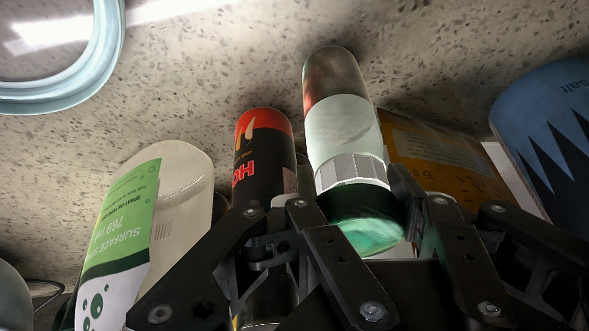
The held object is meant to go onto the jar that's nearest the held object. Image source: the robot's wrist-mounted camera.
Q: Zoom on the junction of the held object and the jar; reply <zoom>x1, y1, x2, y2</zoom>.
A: <zoom>260, 120, 420, 280</zoom>
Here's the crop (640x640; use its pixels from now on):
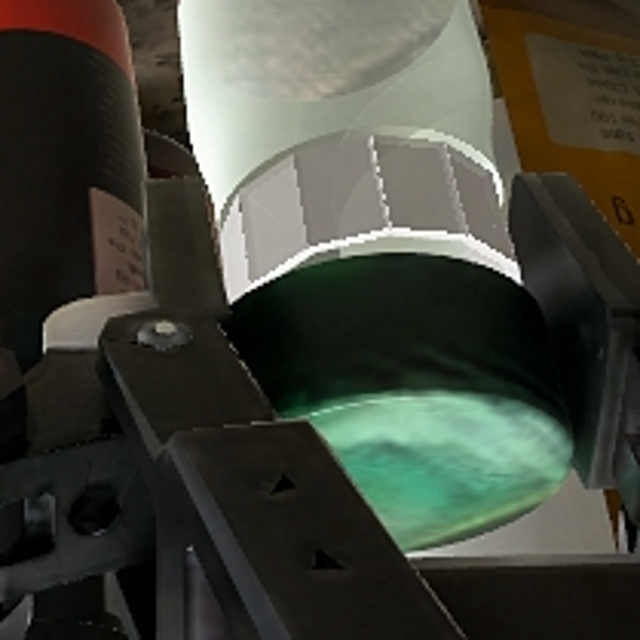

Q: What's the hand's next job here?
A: Shift the held object 2 mm right and 3 mm to the far side. Then slide it straight on.

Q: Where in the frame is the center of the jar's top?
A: (377, 316)

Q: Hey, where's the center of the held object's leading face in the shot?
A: (369, 351)

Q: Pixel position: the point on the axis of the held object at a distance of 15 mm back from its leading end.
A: (387, 466)

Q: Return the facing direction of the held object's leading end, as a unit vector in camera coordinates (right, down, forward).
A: [-0.03, -0.78, 0.62]

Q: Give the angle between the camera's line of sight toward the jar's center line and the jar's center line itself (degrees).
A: 57.8°

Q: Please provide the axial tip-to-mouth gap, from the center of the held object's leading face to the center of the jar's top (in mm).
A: 6 mm

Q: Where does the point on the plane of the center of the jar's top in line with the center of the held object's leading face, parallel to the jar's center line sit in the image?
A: (360, 307)
